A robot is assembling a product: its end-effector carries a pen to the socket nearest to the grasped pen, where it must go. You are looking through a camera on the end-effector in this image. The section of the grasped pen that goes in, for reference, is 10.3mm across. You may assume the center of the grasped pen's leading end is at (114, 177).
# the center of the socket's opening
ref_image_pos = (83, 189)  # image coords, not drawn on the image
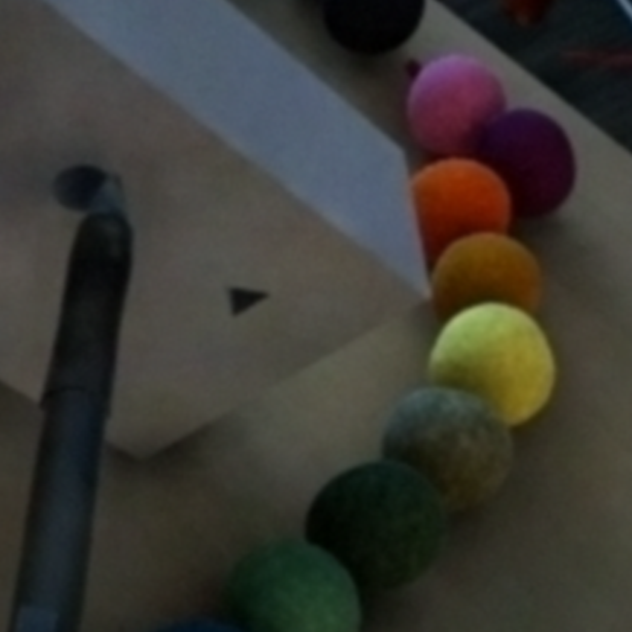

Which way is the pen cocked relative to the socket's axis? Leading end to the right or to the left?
right

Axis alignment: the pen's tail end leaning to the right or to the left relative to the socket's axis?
left

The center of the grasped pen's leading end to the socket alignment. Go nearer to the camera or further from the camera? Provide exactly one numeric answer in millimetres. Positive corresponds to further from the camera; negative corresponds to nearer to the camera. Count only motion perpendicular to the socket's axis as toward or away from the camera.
9

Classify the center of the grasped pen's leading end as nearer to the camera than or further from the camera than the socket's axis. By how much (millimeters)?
9 mm nearer

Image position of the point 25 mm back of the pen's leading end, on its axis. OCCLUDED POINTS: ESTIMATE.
(97, 286)

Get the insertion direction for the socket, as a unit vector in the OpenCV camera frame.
[0.02, -0.78, 0.62]

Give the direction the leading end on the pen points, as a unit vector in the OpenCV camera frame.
[0.13, -0.77, 0.63]

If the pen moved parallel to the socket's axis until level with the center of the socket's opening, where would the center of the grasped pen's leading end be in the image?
(114, 153)

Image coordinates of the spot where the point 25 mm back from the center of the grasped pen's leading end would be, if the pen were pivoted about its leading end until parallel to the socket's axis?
(115, 288)

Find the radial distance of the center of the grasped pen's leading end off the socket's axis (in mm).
10
